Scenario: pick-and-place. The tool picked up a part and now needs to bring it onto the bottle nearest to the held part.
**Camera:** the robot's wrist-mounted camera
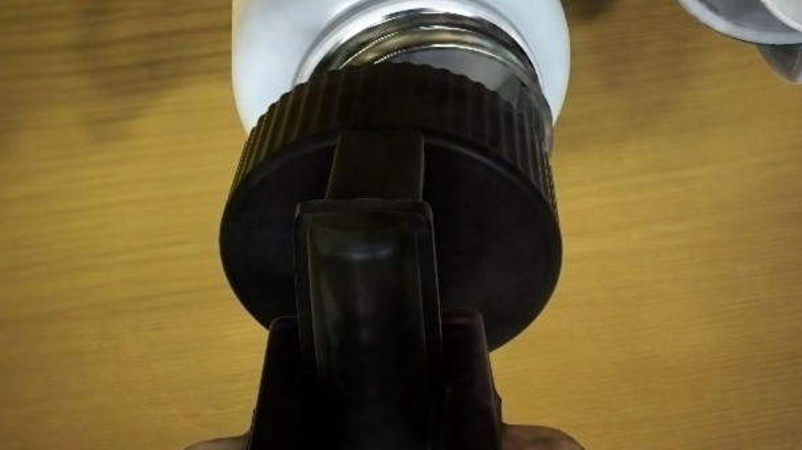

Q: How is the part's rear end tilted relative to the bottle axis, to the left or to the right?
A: Left
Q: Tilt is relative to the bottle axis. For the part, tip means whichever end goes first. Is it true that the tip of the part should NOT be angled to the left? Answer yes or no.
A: no
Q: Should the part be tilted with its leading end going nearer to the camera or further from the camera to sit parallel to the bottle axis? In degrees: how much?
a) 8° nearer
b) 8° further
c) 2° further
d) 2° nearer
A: c
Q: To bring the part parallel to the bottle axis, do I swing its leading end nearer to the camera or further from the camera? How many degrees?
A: 2° further
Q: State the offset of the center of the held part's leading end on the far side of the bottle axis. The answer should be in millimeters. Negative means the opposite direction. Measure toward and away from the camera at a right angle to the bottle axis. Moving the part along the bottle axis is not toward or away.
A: -2.9
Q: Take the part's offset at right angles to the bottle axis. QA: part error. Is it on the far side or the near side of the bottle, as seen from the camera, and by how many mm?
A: Near side, 2.9 mm
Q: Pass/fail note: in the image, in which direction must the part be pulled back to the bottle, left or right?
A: Right
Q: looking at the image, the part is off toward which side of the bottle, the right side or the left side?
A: the left side
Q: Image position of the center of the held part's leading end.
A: (396, 193)
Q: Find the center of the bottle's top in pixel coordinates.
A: (432, 157)
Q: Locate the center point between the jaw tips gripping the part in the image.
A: (377, 355)
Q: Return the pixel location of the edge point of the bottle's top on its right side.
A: (554, 123)
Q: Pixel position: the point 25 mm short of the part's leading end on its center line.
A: (390, 276)
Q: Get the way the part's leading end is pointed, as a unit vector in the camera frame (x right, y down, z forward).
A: [0.02, -0.66, 0.75]
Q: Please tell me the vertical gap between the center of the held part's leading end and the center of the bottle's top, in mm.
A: 13.7
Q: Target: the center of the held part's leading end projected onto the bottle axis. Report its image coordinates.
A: (443, 191)
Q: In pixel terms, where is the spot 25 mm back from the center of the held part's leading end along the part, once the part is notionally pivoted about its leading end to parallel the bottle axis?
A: (413, 267)
